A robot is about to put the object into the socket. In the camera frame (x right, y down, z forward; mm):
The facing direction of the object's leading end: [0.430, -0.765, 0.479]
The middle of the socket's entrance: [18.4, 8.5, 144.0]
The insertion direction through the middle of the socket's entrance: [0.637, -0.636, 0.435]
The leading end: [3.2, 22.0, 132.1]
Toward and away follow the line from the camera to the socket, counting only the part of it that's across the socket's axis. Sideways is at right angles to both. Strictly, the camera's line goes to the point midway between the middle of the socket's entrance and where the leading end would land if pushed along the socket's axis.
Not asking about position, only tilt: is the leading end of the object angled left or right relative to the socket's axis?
left

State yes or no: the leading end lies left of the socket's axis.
yes

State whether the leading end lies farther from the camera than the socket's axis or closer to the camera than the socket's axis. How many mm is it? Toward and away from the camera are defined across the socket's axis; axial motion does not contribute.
closer, 2.0 mm
